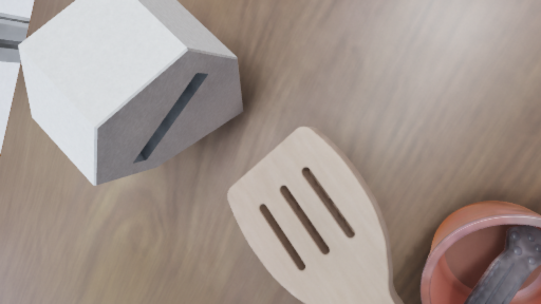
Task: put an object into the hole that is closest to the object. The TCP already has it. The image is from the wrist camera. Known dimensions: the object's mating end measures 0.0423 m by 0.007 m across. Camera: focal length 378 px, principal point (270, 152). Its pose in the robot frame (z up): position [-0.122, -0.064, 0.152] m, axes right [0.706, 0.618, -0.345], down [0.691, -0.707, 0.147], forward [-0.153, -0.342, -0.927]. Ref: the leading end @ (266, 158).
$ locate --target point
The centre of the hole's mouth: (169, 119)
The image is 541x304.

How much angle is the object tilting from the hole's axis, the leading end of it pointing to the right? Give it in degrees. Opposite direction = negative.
11

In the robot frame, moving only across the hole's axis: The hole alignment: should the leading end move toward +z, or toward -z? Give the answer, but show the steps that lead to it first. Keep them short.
Move to the right ≈ -14.3 mm, along [0.00, 0.91, -0.42]
Move further from the camera ≈ 8.4 mm, along [0.00, -0.42, -0.91]
z: -14.3 × -0.42 + 8.4 × -0.91 = -1.6 mm
Answer: -z

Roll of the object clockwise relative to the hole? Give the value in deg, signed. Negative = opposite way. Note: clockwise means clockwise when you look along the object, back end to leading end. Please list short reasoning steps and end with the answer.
Across its leading end, its midline runs from (230, 189) to (306, 123)
Matched to the hole, that would run from (230, 189) to (306, 123)
So it's rolled about 0°
Answer: 0

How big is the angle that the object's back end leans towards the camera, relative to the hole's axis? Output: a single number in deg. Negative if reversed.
6

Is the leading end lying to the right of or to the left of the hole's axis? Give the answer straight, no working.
right

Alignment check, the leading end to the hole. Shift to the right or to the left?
left

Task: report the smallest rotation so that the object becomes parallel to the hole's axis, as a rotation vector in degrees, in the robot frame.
[0, 10, 8]

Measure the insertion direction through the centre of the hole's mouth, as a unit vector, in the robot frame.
[-1.00, 0.00, 0.00]

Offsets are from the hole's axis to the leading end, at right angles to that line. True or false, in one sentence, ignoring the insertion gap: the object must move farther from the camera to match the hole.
True, it must move farther from the camera.

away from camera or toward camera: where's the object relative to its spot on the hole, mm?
toward camera, 8.4 mm

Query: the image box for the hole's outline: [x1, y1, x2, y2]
[132, 72, 208, 163]

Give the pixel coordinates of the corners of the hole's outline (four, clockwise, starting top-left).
(196, 72), (208, 73), (146, 159), (132, 163)

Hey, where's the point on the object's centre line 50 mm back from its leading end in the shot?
(359, 293)

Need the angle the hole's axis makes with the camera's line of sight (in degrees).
67 degrees

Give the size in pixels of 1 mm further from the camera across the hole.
1.1

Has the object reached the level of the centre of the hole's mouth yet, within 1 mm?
no

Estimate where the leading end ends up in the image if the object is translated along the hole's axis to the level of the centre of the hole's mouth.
(192, 84)

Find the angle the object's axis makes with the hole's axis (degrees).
12 degrees

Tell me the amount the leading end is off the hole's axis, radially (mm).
16.6 mm
